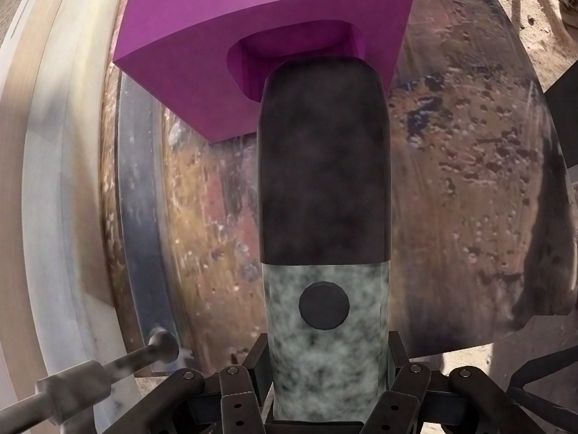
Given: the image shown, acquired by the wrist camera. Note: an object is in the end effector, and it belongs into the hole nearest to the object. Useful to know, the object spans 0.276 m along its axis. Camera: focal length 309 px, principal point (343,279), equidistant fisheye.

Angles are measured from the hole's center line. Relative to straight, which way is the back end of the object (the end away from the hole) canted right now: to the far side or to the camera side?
Far side
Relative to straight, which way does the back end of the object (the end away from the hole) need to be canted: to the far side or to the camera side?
Camera side
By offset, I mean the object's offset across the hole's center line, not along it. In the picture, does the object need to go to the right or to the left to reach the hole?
It needs to go to the left.
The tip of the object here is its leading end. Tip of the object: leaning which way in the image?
Right
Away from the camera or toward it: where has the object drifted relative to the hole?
Away from it
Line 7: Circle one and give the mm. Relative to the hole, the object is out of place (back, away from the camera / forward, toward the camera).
Back, away from the camera, 3.2 mm
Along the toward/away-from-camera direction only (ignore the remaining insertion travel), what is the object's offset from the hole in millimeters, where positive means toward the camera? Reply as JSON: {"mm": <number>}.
{"mm": -3.2}
